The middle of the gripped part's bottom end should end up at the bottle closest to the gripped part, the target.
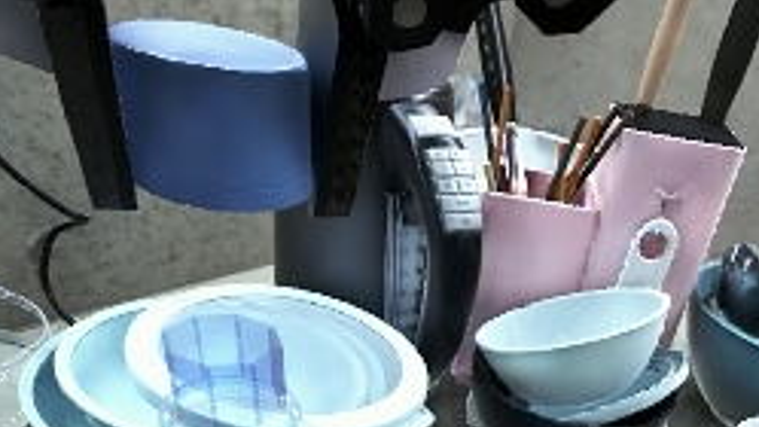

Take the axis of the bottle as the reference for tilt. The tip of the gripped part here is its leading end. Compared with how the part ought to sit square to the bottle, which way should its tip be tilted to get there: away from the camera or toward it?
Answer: Toward it

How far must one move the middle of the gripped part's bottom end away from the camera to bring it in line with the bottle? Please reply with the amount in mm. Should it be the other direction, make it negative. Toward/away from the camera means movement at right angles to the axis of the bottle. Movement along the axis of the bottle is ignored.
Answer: 3
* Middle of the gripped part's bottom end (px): (223, 178)
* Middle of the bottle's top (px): (222, 339)
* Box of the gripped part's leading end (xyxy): [126, 147, 312, 213]
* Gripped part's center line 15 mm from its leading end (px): (214, 72)
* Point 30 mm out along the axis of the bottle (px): (202, 179)
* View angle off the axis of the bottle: 62.7°
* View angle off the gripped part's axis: 71.8°
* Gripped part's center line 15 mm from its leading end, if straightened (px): (211, 71)
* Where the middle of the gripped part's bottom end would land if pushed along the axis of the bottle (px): (241, 346)
